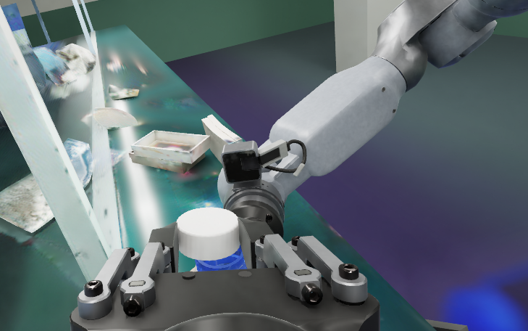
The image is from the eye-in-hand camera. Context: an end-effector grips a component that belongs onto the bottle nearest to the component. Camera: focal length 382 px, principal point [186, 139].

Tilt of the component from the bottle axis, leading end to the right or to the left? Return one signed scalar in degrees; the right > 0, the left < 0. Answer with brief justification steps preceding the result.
Leading end at [208, 243]
10 mm back along its center line: [207, 228]
If it were straight, that would be at [205, 229]
The difference has a component of 2.3 px to the right
At about 1.72 px/mm, that's 2.3 / 1.72 = 1.3 mm
Its tail end leans asin(1.3 / 10) = 7° that way, so its leading end points to the left
Answer: -7
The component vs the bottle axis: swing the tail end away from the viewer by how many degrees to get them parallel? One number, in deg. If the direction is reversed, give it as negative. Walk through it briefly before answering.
If it were straight, the component would be seen about 51° from end-on
It's seen about 60° from end-on
Its tail end leans 60 - 51 = 9° away from the viewer, so its leading end points toward the viewer
Answer: -9
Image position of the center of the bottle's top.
[220, 250]
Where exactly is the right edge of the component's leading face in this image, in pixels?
[239, 241]
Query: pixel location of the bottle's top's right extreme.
[245, 245]
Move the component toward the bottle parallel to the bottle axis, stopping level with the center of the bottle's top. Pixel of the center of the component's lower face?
[210, 251]
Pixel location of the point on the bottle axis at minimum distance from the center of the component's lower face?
[218, 241]
